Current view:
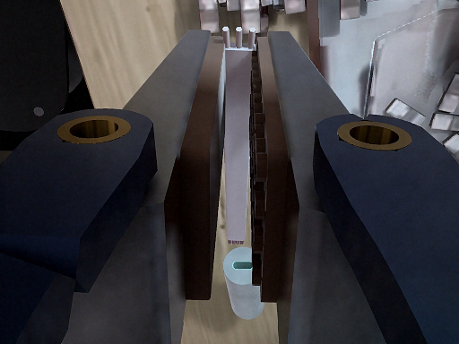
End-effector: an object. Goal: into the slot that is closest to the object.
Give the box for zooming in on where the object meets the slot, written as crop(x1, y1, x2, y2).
crop(210, 190, 310, 290)
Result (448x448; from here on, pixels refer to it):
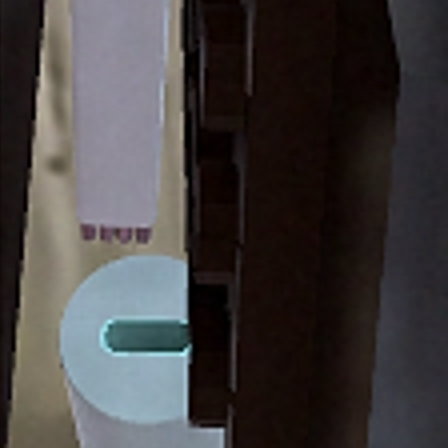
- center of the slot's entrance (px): (147, 336)

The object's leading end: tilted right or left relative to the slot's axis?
left
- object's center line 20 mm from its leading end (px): (117, 145)
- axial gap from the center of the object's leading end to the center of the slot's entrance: 18.0 mm
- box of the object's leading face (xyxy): [80, 227, 150, 243]
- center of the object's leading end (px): (115, 235)

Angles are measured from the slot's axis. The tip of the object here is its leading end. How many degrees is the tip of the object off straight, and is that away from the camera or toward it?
3°, away from the camera

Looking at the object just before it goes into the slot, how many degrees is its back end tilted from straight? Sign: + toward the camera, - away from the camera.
+3°

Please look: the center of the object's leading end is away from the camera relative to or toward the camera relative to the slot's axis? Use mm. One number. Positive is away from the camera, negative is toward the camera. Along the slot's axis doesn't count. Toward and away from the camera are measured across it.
2.5

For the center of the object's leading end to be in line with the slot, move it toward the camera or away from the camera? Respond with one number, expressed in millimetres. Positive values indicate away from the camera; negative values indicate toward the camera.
-2.5
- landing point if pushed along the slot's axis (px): (127, 313)
